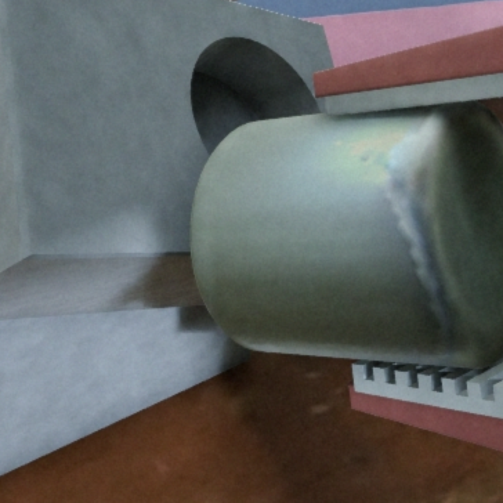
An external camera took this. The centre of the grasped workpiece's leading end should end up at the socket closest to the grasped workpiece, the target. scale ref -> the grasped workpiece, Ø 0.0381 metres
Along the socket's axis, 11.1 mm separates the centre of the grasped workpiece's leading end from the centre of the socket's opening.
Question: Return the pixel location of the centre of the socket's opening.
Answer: (264, 120)
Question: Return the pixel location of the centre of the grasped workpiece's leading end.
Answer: (262, 233)
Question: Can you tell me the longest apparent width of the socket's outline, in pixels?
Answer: 188 px
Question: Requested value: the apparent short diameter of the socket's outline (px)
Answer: 120 px
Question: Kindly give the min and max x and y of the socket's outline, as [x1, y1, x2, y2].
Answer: [190, 36, 330, 210]
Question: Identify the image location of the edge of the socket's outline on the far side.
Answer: (314, 98)
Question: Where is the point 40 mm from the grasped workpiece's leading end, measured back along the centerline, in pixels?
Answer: (480, 228)
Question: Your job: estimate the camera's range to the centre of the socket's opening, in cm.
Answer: 17.9 cm
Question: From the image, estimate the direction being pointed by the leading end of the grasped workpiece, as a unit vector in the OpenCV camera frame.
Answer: [-0.80, 0.13, 0.59]
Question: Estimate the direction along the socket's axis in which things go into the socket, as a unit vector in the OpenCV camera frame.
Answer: [-0.69, 0.43, 0.59]
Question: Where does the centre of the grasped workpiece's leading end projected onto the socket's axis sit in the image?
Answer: (302, 99)
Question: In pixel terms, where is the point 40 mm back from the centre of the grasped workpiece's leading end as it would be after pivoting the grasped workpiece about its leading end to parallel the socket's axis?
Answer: (449, 146)
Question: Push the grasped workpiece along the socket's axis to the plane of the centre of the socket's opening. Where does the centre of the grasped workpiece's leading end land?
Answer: (220, 252)
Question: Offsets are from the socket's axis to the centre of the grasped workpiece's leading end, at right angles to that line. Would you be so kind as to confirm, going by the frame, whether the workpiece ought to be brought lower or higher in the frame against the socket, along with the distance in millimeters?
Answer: Higher, 18.3 mm
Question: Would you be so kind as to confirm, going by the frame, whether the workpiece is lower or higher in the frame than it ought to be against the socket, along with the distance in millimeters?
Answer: Lower, 18.3 mm
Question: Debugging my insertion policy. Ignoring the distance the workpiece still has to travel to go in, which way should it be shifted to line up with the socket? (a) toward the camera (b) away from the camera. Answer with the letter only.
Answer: b
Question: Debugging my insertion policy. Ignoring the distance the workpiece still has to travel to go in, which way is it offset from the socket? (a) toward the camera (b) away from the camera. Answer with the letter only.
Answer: a
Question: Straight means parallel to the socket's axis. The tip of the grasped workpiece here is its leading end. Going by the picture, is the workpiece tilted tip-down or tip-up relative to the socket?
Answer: tip-up
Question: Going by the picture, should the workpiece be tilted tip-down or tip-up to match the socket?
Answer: tip-down
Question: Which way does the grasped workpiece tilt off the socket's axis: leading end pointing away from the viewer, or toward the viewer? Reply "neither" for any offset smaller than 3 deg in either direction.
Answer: neither
